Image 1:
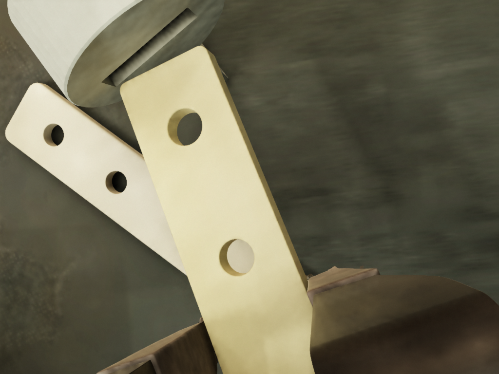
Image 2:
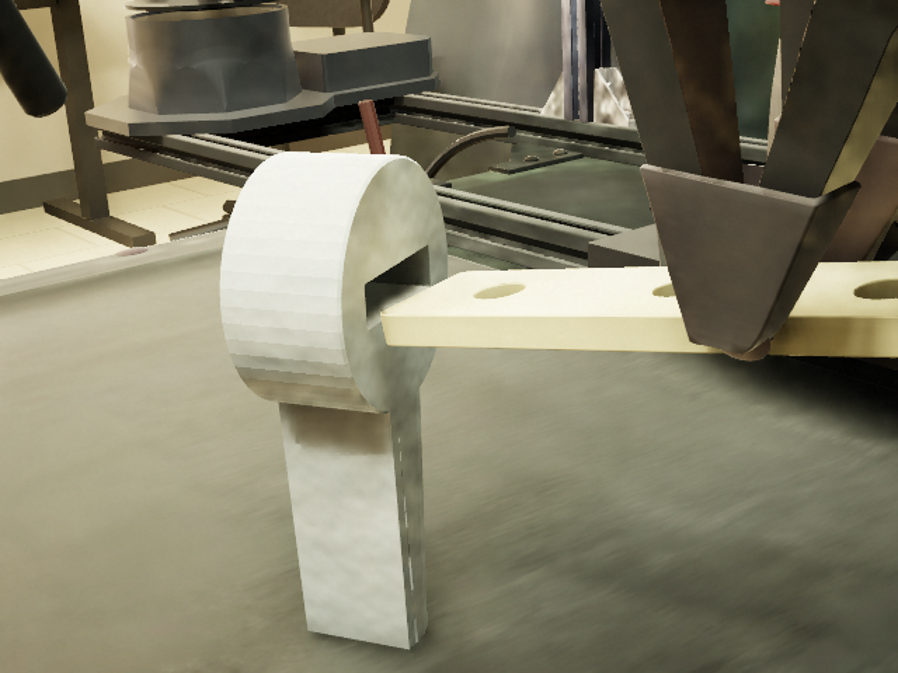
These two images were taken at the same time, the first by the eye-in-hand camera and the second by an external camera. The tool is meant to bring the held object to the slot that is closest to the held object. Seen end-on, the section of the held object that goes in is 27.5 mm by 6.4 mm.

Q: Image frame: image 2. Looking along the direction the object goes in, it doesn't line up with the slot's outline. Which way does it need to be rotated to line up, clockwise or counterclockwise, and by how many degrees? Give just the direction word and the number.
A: clockwise 2.0
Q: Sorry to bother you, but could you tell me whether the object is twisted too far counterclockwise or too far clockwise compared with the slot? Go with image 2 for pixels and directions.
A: Counterclockwise
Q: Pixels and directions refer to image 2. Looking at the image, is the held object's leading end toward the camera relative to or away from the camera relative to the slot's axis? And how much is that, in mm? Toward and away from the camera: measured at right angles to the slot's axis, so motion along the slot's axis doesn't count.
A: away, 1 mm
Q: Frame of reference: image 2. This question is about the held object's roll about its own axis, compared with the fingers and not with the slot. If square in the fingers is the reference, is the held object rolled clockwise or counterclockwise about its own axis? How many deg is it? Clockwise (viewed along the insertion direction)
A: counterclockwise, 2.8°
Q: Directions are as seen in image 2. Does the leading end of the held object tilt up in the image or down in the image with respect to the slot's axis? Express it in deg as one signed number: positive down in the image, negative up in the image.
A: 3.5
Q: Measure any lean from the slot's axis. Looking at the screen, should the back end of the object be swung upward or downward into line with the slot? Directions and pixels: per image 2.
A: downward
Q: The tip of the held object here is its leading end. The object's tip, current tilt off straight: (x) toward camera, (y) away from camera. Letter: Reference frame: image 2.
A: y
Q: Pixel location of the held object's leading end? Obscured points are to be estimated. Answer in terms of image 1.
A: (163, 67)
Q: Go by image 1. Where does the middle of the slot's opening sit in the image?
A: (149, 49)
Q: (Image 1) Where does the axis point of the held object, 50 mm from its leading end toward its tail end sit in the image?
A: (228, 237)
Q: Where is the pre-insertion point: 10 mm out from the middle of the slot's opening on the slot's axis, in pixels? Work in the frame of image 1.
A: (171, 78)
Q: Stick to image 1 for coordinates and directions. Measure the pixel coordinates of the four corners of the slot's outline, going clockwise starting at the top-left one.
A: (100, 82), (187, 7), (197, 16), (116, 86)
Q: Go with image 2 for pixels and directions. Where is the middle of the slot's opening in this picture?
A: (399, 285)
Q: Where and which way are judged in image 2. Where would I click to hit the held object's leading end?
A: (421, 307)
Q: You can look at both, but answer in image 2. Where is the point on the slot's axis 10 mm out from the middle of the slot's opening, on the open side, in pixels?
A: (446, 288)
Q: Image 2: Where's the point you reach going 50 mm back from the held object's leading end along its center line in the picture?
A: (648, 307)
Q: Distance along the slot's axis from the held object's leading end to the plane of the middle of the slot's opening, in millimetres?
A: 5 mm
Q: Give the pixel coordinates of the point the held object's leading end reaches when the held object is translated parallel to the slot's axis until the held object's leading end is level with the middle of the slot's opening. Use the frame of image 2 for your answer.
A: (399, 306)
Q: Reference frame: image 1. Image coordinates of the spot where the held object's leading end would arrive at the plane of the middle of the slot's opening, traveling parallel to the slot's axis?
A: (153, 53)
